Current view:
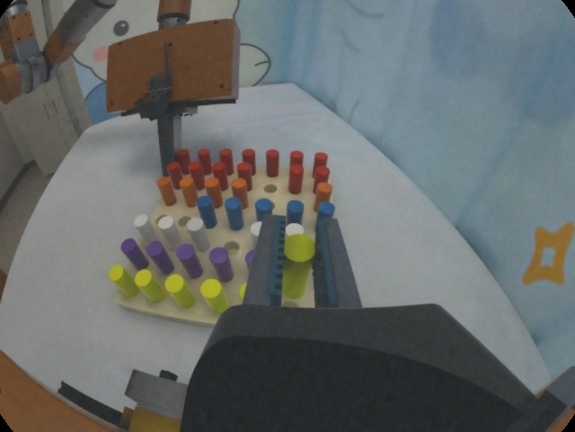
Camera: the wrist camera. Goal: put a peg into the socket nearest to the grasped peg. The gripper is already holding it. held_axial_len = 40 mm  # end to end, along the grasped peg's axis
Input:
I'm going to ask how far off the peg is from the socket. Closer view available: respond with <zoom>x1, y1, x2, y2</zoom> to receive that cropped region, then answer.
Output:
<zoom>230, 210, 350, 330</zoom>
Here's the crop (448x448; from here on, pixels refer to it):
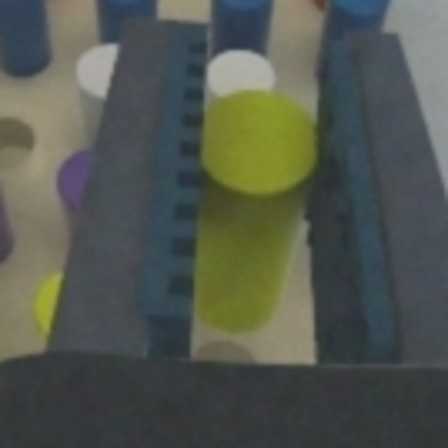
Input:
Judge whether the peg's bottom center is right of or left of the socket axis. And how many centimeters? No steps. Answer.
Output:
0.0 cm
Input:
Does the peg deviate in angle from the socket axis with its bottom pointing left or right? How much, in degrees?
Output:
0°
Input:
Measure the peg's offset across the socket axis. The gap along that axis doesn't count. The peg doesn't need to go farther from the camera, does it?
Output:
Yes, it does.
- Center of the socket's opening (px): (223, 373)
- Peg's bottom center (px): (234, 291)
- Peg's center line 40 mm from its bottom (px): (256, 140)
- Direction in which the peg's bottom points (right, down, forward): [-0.04, 0.67, 0.74]
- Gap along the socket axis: 4.7 cm
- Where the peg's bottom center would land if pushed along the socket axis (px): (220, 392)
